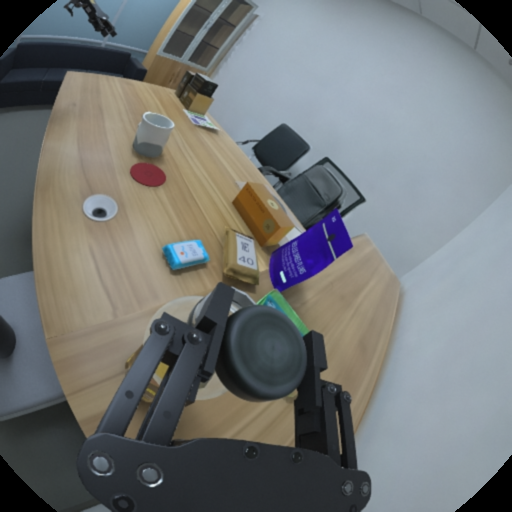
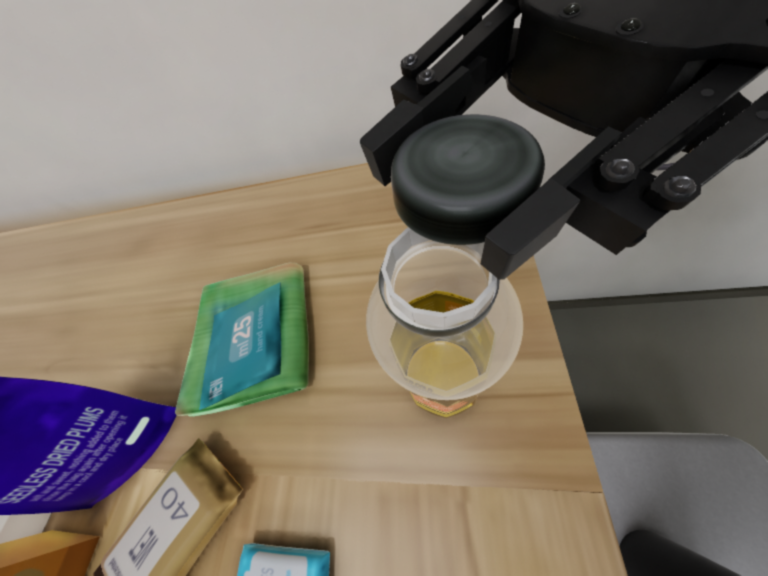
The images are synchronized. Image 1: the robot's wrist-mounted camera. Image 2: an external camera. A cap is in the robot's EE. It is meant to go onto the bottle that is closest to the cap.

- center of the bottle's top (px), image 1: [235, 317]
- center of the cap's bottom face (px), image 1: [255, 355]
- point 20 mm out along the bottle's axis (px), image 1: [258, 300]
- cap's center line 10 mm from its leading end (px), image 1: [268, 350]
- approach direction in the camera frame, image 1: [-0.57, 0.56, 0.60]
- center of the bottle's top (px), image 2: [437, 263]
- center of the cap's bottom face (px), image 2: [460, 191]
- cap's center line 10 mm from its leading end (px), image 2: [463, 163]
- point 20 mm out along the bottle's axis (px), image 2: [436, 219]
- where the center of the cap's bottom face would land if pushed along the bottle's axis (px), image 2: [458, 211]
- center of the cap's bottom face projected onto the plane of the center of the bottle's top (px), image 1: [244, 360]

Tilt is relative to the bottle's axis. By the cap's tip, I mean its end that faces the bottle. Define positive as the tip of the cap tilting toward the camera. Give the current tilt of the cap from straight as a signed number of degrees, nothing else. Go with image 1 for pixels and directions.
-2

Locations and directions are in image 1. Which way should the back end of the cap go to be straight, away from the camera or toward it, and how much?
Away from the camera, 2 degrees.

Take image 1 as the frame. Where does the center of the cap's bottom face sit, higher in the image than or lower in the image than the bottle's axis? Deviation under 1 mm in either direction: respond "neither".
lower

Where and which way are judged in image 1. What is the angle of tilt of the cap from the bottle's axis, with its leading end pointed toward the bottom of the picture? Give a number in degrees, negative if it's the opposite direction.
0

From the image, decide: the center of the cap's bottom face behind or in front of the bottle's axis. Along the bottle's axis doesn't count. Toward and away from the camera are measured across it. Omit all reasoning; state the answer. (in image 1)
in front

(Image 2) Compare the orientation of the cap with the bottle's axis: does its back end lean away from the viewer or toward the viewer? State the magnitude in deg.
0°
